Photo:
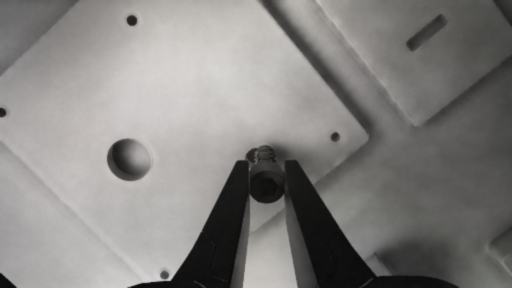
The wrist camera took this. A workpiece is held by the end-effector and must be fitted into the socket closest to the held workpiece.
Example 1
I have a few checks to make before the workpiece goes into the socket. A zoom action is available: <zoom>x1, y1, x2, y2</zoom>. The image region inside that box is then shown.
<zoom>210, 110, 310, 210</zoom>
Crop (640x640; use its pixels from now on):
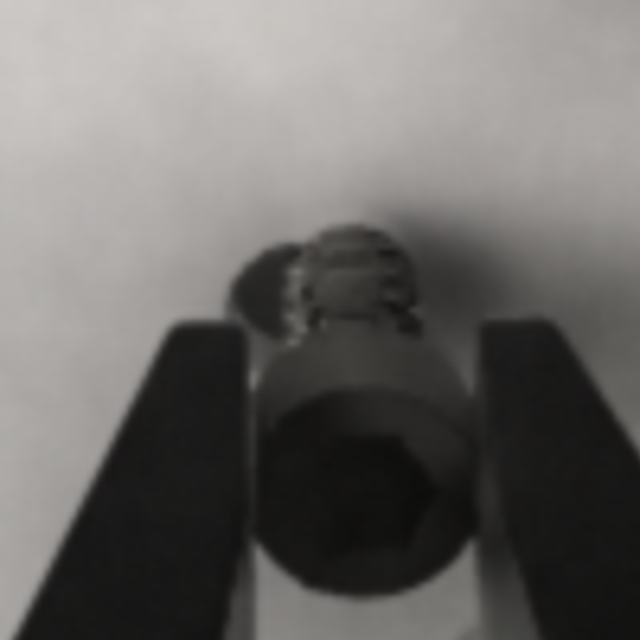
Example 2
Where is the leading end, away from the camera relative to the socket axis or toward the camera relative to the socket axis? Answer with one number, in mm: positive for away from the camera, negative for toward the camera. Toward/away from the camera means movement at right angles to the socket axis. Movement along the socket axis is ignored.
-2.3
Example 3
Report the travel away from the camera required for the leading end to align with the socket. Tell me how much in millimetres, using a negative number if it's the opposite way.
+2.3
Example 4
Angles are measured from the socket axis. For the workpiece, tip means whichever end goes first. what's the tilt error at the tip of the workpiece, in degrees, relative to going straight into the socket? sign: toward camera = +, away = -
+7.3°
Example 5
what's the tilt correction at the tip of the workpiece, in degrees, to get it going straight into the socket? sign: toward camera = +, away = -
-7.3°
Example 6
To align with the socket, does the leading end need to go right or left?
Left
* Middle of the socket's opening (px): (299, 315)
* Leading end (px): (348, 283)
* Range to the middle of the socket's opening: 19.4 cm
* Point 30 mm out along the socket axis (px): (308, 476)
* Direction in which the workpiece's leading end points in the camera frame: [-0.02, -0.37, 0.93]
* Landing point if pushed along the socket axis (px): (347, 275)
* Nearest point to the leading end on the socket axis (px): (300, 324)
